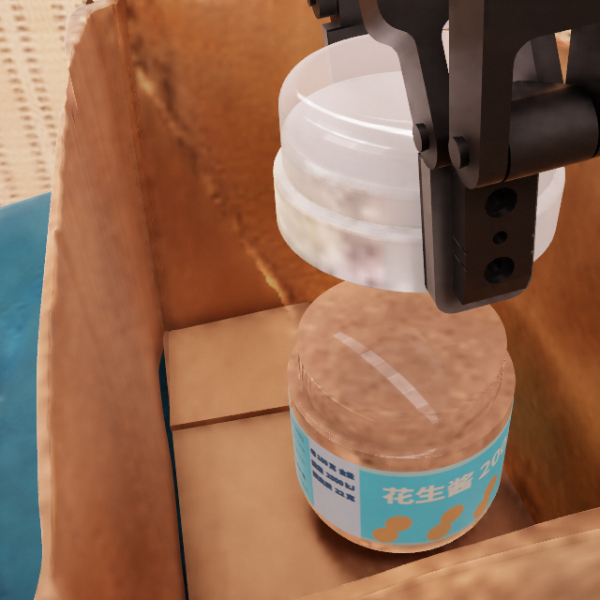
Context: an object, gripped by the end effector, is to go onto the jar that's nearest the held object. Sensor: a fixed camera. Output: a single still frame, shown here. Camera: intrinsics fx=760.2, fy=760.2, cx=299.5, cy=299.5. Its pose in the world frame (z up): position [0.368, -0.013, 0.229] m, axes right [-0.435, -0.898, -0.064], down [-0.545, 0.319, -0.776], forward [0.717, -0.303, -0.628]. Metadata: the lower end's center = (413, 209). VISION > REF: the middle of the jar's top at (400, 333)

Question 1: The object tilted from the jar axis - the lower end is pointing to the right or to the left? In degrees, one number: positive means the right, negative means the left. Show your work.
Lower end at (413, 209)
10 mm back along its center line: (415, 175)
If it were straight, that would be at (414, 175)
The difference has a component of 0.7 px to the right
At about 4.04 px/mm, that's 0.7 / 4.04 = 0.2 mm
Its upper end leans asin(0.2 / 10) = 1° that way, so its lower end points to the left
So: -1

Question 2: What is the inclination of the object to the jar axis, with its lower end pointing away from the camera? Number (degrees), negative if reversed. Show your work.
If it were straight, the object would be seen about 58° from end-on
It's seen about 58° from end-on
Its upper end leans 58 - 58 = 0°
So: 0

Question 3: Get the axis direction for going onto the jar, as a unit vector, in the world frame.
[0.00, 0.00, -1.00]

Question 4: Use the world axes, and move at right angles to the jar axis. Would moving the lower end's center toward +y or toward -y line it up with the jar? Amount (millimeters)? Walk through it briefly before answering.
Move to the right ≈ -2.6 mm, along [-0.55, -0.84, 0.00]
Move further from the camera ≈ -0.3 mm, along [0.84, -0.55, 0.00]
y: -2.6 × -0.84 + -0.3 × -0.55 = 2.3 mm
So: +y, 2.3 mm

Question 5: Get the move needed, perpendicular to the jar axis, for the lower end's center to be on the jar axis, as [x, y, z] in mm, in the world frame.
[1.2, 2.3, 0.0]

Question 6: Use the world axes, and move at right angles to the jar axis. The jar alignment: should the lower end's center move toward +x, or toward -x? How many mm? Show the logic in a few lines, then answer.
Move to the right ≈ -2.6 mm, along [-0.55, -0.84, 0.00]
Move further from the camera ≈ -0.3 mm, along [0.84, -0.55, 0.00]
x: -2.6 × -0.55 + -0.3 × 0.84 = 1.2 mm
So: +x, 1.2 mm

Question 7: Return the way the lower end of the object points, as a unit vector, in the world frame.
[0.00, 0.02, -1.00]
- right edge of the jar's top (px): (507, 337)
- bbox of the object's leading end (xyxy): [276, 146, 556, 293]
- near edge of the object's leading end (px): (411, 293)

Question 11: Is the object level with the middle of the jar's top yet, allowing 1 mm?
no
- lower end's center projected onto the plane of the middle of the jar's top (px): (409, 333)
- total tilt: 1 deg
